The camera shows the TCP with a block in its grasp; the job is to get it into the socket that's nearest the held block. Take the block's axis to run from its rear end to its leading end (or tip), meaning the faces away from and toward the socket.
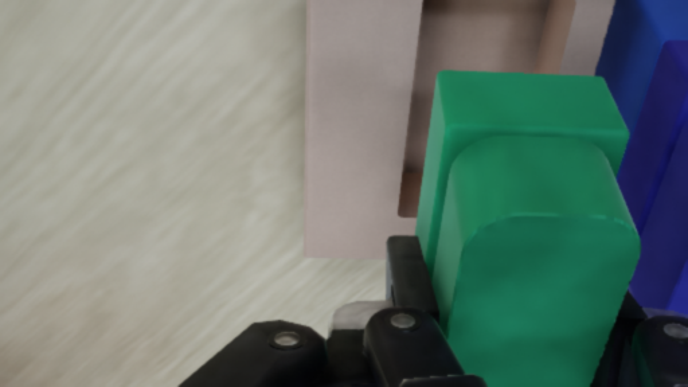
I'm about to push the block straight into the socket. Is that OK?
Yes. It's lined up and straight, so guide it straight in.

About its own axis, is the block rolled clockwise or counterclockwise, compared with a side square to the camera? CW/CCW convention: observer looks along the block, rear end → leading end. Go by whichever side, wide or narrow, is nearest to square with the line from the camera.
Clockwise

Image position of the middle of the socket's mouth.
(477, 119)

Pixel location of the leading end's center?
(494, 201)

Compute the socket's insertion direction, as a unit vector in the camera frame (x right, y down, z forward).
[-0.01, -0.65, 0.76]

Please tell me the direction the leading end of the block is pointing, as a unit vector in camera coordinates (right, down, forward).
[0.01, -0.64, 0.77]

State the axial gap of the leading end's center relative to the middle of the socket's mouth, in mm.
29.6 mm

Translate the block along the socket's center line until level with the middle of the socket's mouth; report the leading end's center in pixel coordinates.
(475, 119)
